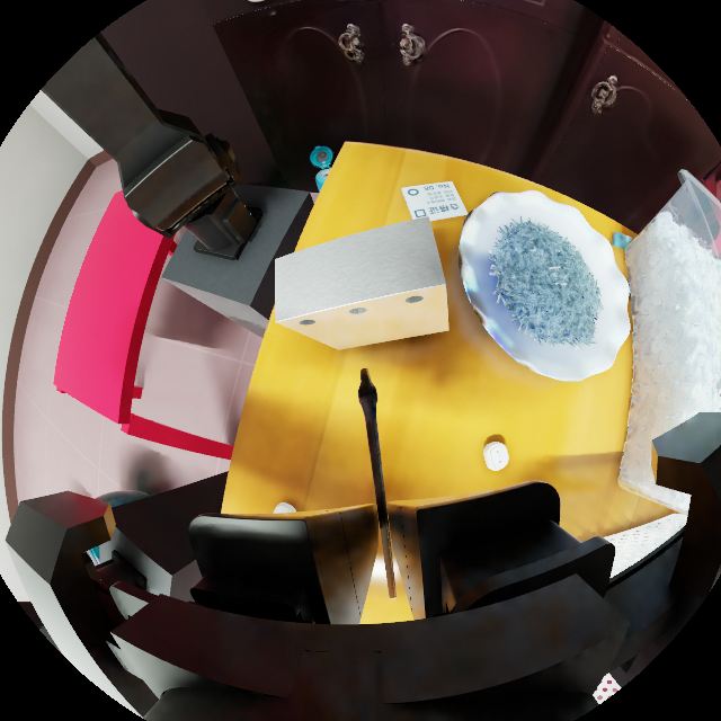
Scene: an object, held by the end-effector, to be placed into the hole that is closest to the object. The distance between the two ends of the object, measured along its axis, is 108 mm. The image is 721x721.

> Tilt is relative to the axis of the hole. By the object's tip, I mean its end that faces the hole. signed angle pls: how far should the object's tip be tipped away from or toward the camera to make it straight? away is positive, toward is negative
-18°
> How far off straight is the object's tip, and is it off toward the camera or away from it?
18°, away from the camera
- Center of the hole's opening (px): (358, 310)
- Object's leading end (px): (364, 369)
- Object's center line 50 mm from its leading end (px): (377, 473)
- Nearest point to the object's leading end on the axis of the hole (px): (364, 370)
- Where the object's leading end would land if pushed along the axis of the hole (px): (357, 309)
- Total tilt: 18 degrees
